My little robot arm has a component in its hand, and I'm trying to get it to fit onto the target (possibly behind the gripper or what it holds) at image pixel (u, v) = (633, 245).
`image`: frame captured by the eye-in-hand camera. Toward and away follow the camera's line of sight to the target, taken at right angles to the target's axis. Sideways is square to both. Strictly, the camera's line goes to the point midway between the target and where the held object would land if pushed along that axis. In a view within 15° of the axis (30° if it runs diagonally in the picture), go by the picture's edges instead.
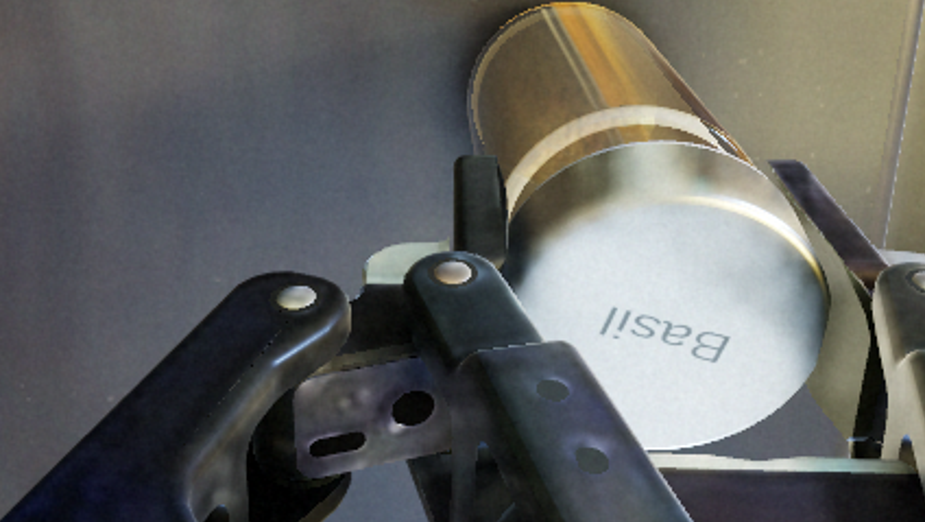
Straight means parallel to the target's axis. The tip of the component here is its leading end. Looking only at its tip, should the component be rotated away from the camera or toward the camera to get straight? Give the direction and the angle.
Away from the camera, 8°
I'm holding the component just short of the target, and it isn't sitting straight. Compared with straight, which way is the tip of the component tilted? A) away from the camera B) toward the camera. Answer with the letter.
B
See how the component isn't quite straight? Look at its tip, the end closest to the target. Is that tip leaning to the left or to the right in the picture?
Right
